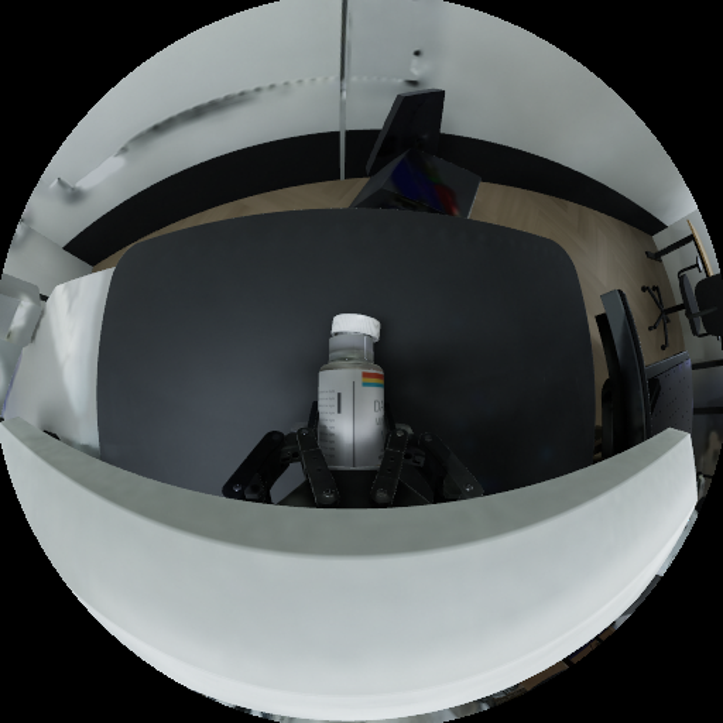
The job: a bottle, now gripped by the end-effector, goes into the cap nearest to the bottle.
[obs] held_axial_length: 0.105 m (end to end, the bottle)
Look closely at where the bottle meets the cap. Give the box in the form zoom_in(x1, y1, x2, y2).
zoom_in(290, 300, 530, 540)
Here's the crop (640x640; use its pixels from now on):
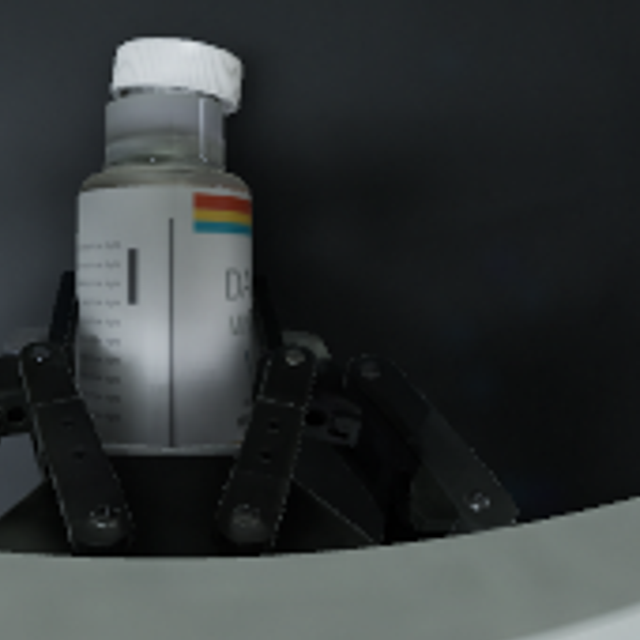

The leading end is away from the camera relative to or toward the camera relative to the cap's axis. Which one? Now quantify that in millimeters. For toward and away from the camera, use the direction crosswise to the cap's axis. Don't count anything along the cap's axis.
Hard to tell from this view: somewhere between 21.0 mm toward and 2.0 mm away. A closer look or another angle would help.

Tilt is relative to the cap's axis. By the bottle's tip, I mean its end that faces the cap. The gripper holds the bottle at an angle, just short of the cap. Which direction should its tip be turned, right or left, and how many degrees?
Right, 7.1 degrees

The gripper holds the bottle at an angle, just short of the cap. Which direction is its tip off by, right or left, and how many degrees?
Left, 7.1 degrees

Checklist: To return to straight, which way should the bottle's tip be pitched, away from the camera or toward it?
The tip should be pitched 3.1° toward the camera.

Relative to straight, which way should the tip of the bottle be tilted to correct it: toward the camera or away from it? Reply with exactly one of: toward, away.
toward

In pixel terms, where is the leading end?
[164, 108]

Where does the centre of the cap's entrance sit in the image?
[174, 101]

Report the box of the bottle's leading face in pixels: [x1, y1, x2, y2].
[107, 92, 222, 122]

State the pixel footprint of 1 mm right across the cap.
3.2

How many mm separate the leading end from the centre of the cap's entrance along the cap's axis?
4.1 mm

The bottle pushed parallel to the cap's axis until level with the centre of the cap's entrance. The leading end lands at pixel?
[166, 95]
